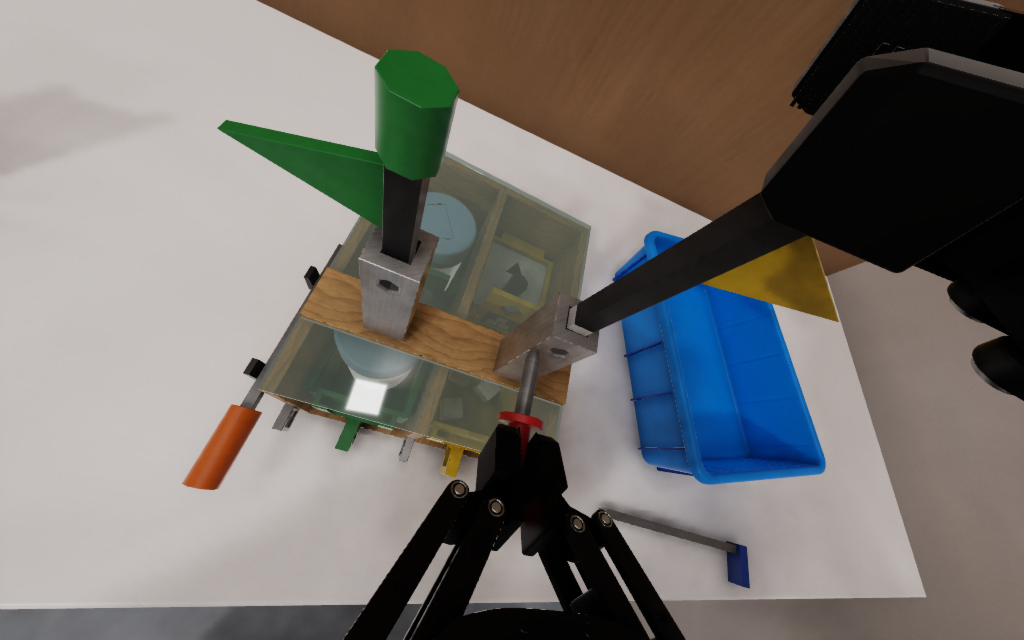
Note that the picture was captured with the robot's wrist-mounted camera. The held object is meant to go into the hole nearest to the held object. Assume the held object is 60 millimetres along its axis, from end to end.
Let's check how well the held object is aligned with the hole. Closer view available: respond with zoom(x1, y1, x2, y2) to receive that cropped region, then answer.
zoom(460, 310, 570, 420)
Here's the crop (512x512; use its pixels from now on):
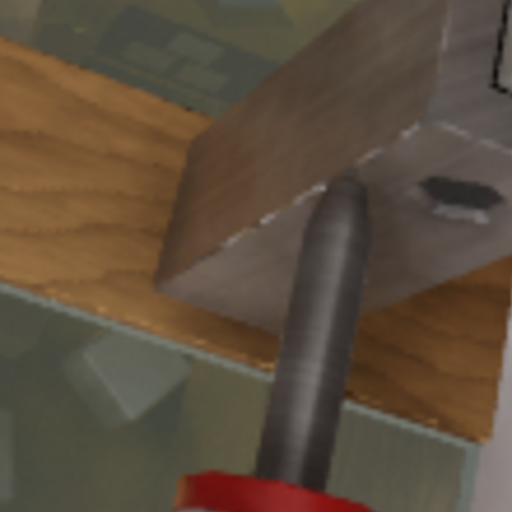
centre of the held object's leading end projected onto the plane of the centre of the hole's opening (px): (352, 168)
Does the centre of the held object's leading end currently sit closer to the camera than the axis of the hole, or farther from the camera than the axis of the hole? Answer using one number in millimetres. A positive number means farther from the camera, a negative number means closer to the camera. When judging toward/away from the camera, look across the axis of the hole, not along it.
-2.1
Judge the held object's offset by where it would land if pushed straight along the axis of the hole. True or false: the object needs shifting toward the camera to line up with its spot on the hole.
False
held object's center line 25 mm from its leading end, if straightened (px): (288, 469)
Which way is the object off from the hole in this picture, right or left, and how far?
Left, 9.8 mm
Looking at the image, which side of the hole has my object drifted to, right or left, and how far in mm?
Left, 9.8 mm
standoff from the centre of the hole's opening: 1.4 mm
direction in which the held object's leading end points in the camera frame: [0.21, -0.89, 0.40]
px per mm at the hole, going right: 11.6
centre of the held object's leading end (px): (348, 182)
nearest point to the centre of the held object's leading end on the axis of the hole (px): (458, 214)
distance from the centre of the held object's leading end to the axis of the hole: 10.0 mm
